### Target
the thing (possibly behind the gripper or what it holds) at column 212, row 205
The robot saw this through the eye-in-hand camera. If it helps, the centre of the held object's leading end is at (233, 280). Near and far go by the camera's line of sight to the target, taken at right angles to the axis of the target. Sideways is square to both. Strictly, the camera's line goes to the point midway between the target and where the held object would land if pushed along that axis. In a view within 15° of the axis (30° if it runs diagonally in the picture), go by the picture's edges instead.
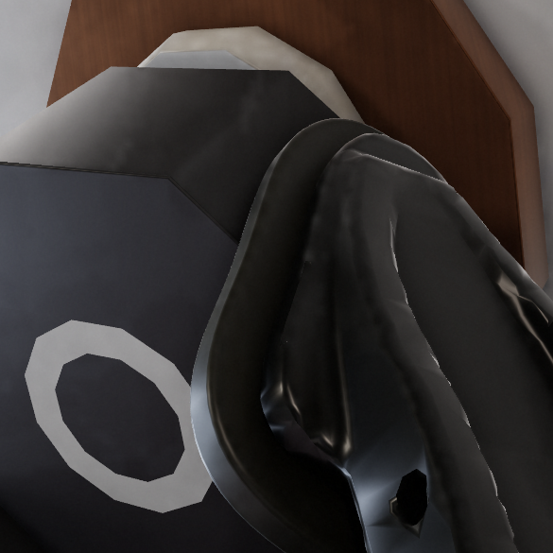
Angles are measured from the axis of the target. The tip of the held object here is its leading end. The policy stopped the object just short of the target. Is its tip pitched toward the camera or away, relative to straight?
Its tip is pitched away from the camera.
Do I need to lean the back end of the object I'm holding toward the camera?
No.
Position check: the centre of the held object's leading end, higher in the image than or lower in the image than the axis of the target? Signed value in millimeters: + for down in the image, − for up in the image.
10.4
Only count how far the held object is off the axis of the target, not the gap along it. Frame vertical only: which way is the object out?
Toward the bottom
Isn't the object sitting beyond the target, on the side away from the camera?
No
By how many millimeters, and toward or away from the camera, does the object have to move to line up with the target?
4.3 mm away from the camera.
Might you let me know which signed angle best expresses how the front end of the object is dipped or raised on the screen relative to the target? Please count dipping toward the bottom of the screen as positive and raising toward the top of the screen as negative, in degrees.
-13°
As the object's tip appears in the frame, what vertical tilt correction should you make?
Tip tilted down
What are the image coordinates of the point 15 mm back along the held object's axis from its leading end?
(177, 347)
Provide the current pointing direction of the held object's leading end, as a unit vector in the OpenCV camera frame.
[0.45, -0.36, 0.82]
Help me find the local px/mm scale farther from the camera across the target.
5.2
